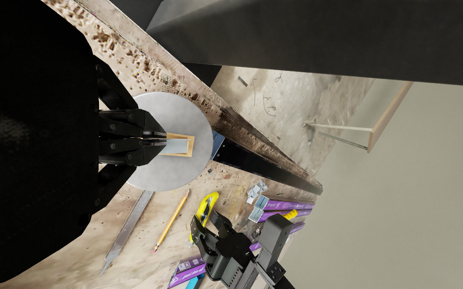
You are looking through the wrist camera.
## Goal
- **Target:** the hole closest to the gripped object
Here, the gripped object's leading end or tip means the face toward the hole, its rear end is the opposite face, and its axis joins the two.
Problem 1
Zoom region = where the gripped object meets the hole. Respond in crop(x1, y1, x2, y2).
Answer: crop(100, 110, 200, 210)
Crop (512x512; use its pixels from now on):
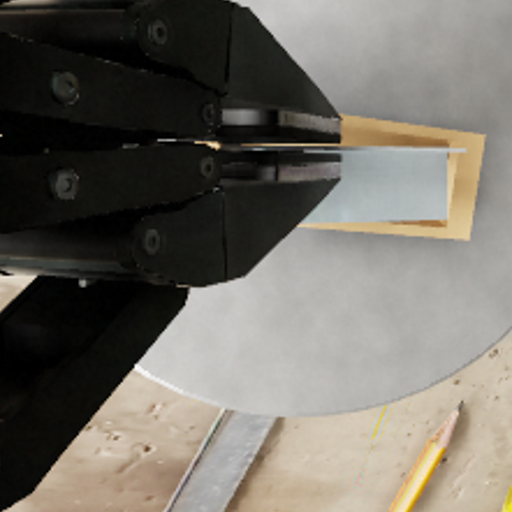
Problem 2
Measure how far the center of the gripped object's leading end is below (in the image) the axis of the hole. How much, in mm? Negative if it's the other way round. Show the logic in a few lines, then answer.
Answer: Leading end at x=341, y=184, hole at x=342, y=172
Gap along the axis ≈ 10.6 mm
Pushed straight in, it lands at x=337, y=178
Its miss has a component of 4.7 px toward the bottom of the picture
Scale that way ≈ 4.15 px/mm
Offset = 4.7 / 4.15 = 1.1 mm
Answer: +1.1
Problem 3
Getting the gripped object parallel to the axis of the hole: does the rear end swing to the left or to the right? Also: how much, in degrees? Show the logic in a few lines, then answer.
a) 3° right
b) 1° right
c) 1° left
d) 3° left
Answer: Leading end at x=341, y=184
10 mm back along its center line: x=347, y=186
If it were straight, that would be at x=345, y=191
The difference has a component of 2.4 px to the right
At about 5.01 px/mm, that's 2.4 / 5.01 = 0.5 mm
Its rear end leans asin(0.5 / 10) = 3° that way, so its leading end points to the left
Answer: d
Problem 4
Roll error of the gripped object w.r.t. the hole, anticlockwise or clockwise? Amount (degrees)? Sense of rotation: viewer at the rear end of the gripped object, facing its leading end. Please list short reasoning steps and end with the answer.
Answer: Across its leading end, its midline runs from x=341, y=222 to x=341, y=147
Matched to the hole, that would run from x=336, y=222 to x=346, y=147
So it's rolled about 7° anticlockwise
Answer: 7° anticlockwise
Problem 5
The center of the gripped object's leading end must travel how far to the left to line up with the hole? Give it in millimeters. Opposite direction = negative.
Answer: -1.3
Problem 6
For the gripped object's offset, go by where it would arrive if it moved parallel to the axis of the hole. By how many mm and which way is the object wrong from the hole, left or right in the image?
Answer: 1.3 mm left
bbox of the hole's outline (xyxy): [210, 109, 460, 228]
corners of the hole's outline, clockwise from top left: x=223, y=109, x=460, y=141, x=446, y=228, x=210, y=208
